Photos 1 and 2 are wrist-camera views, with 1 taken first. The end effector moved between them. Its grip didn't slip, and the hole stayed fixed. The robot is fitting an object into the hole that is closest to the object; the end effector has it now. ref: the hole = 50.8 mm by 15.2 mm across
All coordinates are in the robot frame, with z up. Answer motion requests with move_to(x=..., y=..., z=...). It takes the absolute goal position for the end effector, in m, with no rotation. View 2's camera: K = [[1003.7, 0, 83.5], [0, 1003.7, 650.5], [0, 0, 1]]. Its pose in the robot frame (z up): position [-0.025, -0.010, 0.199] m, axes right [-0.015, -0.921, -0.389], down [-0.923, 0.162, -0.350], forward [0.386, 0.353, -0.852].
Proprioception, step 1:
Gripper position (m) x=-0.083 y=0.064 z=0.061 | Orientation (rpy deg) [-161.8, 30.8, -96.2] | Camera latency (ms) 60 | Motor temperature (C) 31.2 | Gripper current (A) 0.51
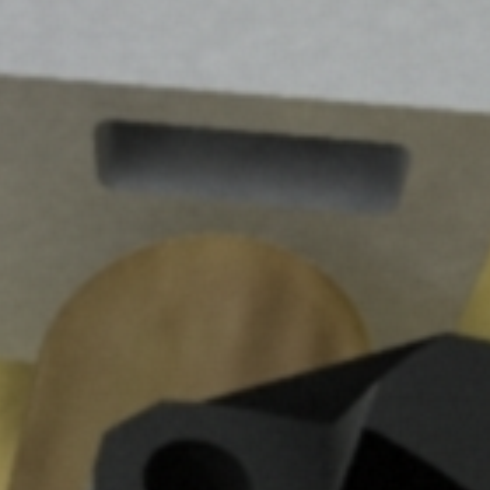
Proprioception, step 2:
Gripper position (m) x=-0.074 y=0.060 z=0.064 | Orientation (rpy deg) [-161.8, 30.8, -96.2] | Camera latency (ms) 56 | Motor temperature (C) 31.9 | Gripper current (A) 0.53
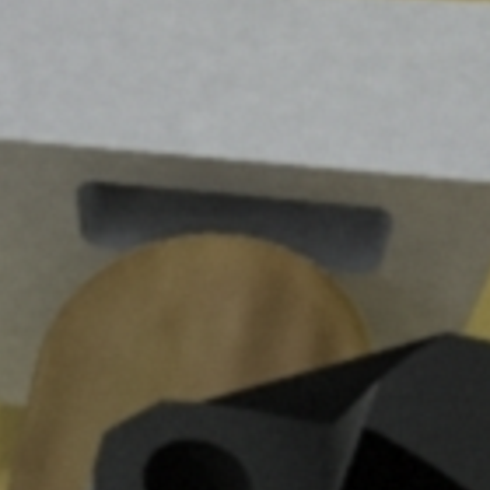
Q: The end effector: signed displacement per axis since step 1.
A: x=0.009 y=-0.004 z=0.003
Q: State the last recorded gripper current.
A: 0.53 A
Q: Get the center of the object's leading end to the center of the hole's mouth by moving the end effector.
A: move_to(x=-0.065, y=0.060, z=0.060)
